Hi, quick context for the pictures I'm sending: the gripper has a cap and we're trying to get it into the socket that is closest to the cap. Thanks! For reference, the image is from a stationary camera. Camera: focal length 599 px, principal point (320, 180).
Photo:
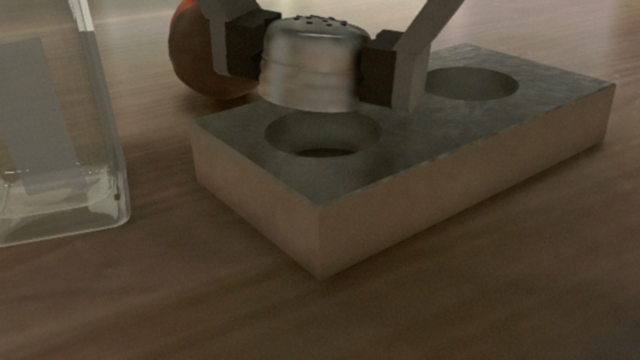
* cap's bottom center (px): (313, 95)
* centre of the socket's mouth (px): (323, 131)
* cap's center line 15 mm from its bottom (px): (318, 44)
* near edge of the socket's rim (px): (324, 157)
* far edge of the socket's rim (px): (322, 108)
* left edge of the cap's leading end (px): (258, 90)
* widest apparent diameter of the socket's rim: 118 px
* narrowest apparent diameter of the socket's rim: 49 px
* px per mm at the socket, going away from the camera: 1.5
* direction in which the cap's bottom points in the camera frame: [-0.10, 0.91, 0.39]
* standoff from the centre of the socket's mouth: 6.0 mm
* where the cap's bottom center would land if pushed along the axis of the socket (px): (313, 114)
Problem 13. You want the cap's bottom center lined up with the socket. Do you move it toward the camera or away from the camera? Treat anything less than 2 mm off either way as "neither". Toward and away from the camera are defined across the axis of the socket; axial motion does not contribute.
toward
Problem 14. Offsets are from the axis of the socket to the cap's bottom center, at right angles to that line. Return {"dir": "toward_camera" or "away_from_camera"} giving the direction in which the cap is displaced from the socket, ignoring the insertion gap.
{"dir": "away_from_camera"}
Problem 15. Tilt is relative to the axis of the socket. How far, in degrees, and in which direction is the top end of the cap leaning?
7° to the right
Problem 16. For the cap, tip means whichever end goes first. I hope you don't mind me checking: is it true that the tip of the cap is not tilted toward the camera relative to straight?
No
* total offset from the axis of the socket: 12.7 mm
